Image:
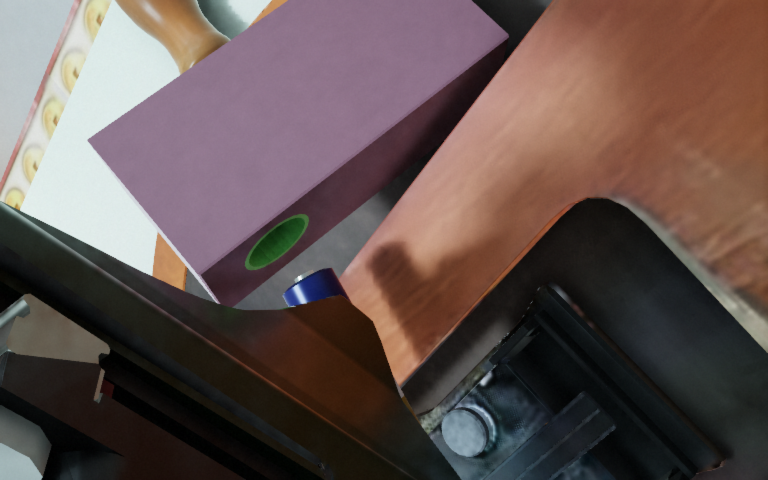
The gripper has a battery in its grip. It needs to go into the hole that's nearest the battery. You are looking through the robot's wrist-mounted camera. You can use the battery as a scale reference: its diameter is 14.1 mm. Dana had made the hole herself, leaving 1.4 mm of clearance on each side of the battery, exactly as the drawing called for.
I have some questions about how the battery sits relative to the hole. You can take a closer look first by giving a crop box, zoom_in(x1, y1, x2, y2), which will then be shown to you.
zoom_in(230, 170, 360, 300)
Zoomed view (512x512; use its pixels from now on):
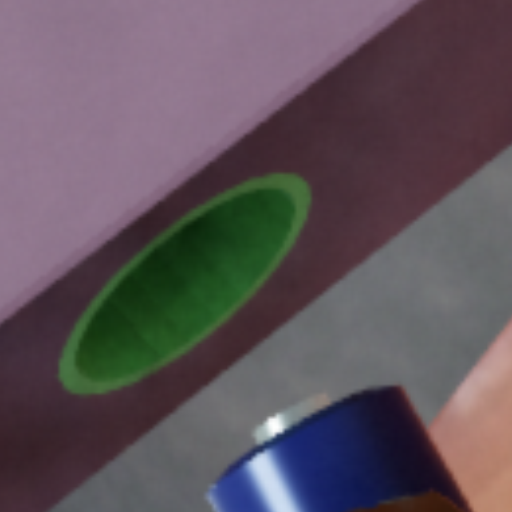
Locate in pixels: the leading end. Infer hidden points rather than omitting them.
[289, 413]
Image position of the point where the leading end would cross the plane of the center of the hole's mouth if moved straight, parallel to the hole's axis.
[212, 325]
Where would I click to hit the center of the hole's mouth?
[187, 285]
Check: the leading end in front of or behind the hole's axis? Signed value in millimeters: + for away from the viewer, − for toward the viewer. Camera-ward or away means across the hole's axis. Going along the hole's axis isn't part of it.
8.8
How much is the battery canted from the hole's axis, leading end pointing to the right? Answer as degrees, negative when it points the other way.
12
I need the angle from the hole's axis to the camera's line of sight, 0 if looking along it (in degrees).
70
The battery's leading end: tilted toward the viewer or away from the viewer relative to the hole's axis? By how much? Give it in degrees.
11 degrees toward
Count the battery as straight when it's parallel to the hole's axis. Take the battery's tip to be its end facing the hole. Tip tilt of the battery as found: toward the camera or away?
As found, the tip is tilted 11° toward the camera.
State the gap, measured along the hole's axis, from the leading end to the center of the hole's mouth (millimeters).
7.9
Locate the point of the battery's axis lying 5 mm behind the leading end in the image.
[327, 481]
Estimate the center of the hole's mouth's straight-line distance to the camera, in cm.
19.4 cm
